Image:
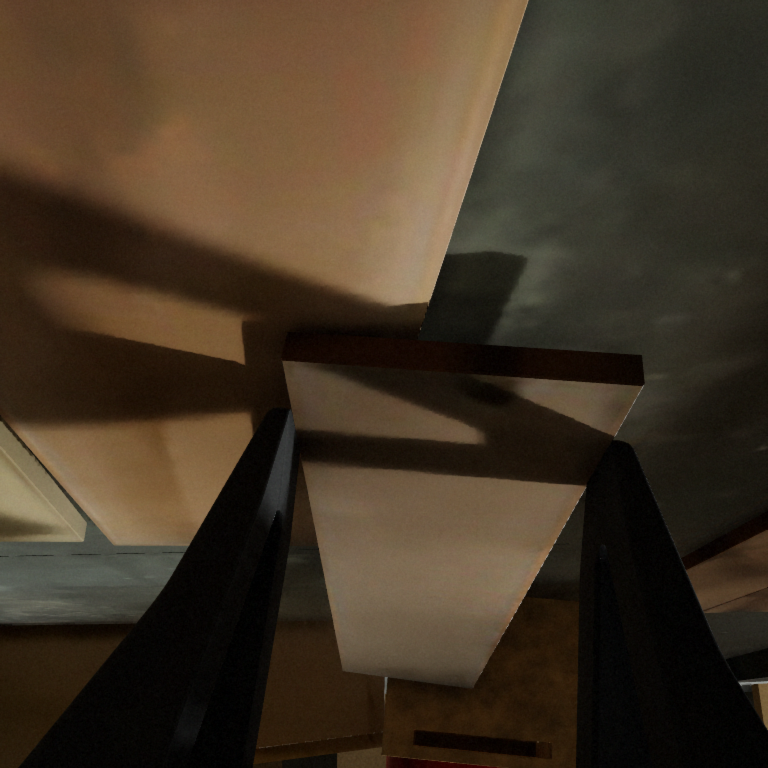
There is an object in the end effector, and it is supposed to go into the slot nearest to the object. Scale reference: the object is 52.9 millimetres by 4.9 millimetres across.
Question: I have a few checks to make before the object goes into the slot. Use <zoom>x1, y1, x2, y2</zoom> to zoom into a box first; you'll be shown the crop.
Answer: <zoom>150, 338, 580, 768</zoom>
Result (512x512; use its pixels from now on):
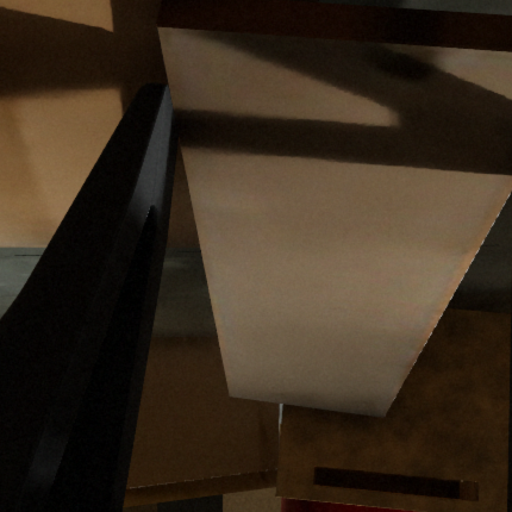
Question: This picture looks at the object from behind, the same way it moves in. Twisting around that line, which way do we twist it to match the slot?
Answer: Counterclockwise.
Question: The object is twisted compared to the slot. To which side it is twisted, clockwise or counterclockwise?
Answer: Clockwise
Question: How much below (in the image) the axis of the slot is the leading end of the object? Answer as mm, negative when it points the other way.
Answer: -25.4
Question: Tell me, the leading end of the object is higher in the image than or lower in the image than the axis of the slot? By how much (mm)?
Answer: 25.4 mm higher
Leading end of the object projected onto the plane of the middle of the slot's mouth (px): [306, 400]
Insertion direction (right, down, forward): [0.01, 0.46, 0.89]
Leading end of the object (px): [306, 399]
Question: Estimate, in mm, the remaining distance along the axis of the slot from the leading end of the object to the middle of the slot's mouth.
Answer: Unclear from nearly end-on: about 0 to 13 mm. A look from the side would settle it.
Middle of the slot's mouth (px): [395, 483]
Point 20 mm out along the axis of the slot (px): [403, 484]
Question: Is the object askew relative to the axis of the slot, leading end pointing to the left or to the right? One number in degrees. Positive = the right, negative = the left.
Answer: -0.6
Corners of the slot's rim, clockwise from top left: [314, 466], [478, 482], [478, 502], [313, 485]
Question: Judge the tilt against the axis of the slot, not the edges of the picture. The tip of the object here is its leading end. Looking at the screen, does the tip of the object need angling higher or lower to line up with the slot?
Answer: Higher
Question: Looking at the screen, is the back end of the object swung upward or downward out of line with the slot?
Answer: upward
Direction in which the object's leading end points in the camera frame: [0.00, 0.55, 0.84]
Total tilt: 6.0°
